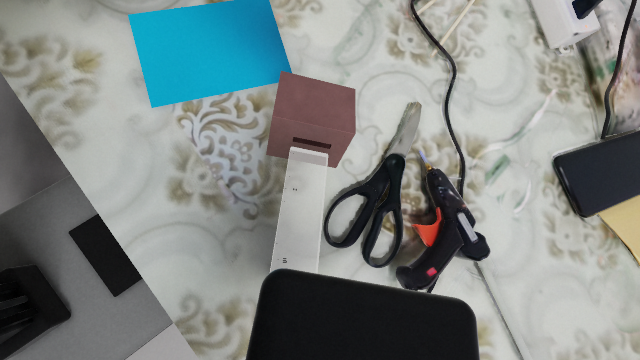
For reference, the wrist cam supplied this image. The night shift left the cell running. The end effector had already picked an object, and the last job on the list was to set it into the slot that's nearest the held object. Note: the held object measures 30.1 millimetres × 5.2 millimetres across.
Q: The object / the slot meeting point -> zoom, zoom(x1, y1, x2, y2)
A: zoom(220, 120, 420, 320)
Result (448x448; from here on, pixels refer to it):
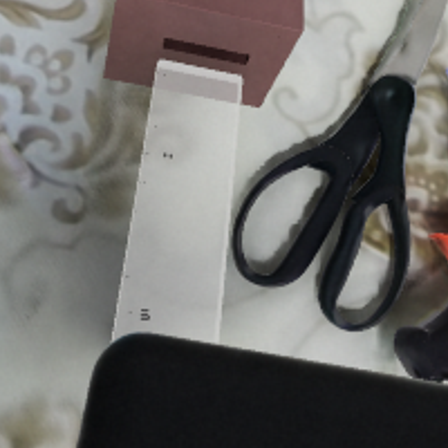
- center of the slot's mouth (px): [206, 51]
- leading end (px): [200, 70]
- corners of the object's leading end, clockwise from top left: [158, 58], [243, 75], [239, 83], [156, 66]
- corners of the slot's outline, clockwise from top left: [164, 37], [250, 55], [245, 65], [161, 47]
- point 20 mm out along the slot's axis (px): [202, 98]
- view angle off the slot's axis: 52°
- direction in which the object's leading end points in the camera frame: [0.09, -0.88, 0.46]
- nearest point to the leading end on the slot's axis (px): [204, 70]
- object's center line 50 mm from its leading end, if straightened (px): [187, 200]
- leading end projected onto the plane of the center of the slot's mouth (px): [201, 52]
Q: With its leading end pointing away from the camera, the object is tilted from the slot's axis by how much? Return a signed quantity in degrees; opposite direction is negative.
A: -3
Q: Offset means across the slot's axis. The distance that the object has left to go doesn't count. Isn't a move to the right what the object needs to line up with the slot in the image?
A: Yes
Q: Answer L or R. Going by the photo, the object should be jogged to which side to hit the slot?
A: R
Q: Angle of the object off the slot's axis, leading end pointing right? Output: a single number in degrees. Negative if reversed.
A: 1
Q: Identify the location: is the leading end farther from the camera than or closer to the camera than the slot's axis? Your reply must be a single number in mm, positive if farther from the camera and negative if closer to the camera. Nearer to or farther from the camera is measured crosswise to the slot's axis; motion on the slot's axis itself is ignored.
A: 1
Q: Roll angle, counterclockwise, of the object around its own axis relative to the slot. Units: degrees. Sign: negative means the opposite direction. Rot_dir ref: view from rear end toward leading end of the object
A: 1
